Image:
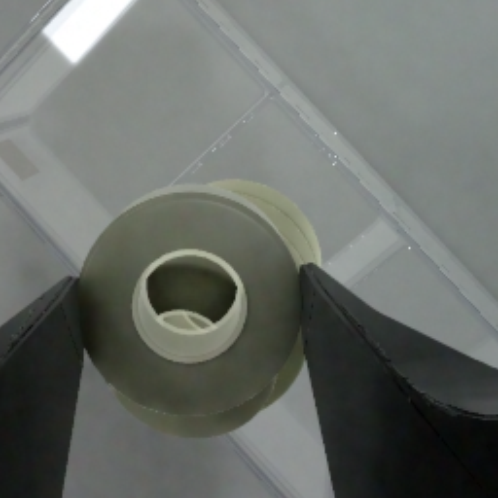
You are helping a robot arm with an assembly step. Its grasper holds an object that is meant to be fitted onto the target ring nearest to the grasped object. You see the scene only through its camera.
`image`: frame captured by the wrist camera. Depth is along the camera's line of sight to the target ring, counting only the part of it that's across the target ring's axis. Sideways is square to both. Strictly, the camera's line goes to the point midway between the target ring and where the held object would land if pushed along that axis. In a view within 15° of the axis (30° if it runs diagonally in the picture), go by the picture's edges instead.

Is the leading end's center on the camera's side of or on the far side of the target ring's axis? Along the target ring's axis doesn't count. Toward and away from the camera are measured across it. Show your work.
Leading end at [191, 284], target ring at [183, 355]
Gap along the axis ≈ 7.6 mm
Pushed straight on, it lands at [199, 272]
Its miss has a component of 78.9 px towards the camera
Scale that way ≈ 3.68 px/mm
Offset = 78.9 / 3.68 = 21.4 mm
Answer: camera's side
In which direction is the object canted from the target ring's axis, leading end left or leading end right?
left
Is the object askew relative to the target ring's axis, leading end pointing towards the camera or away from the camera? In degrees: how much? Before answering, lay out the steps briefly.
Leading end at [191, 284]
10 mm back along its center line: [190, 296]
If it were straight, that would be at [181, 301]
The difference has a component of 9.0 px towards the camera
At about 4.18 px/mm, that's 9.0 / 4.18 = 2.2 mm
Its back end leans asin(2.2 / 10) = 13° that way, so its leading end points away from the camera
Answer: away, 13°
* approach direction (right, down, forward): [0.19, -0.17, 0.97]
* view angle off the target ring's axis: 31°
